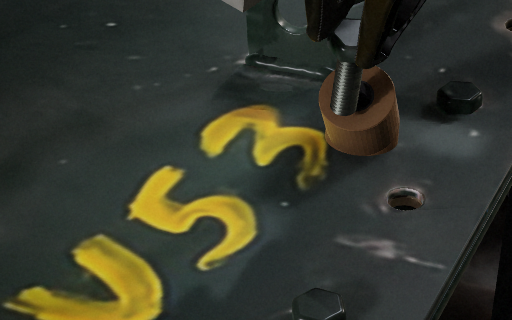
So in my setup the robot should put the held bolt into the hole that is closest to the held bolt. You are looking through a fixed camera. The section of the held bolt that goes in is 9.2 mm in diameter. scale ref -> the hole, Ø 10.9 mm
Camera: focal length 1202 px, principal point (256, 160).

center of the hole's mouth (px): (356, 95)
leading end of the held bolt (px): (343, 107)
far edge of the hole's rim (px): (353, 82)
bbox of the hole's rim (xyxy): [341, 81, 372, 109]
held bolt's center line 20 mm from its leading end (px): (349, 67)
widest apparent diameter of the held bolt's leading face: 27 px
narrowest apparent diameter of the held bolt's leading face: 19 px
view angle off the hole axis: 28 degrees
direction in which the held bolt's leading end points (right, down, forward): [-0.06, 0.65, 0.76]
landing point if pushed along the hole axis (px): (344, 113)

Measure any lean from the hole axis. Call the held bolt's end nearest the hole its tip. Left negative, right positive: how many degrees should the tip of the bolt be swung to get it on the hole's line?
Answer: 16°

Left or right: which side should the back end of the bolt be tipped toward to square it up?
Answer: Left

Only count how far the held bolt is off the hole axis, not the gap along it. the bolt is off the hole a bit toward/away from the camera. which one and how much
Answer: toward, 6 mm

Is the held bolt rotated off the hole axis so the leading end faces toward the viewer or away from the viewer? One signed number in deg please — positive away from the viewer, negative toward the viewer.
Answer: -14

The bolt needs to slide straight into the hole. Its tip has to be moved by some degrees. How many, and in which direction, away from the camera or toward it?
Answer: 14 degrees, away from the camera.

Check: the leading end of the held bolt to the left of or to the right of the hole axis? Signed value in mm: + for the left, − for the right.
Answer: 6

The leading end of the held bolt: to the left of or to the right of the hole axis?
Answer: left
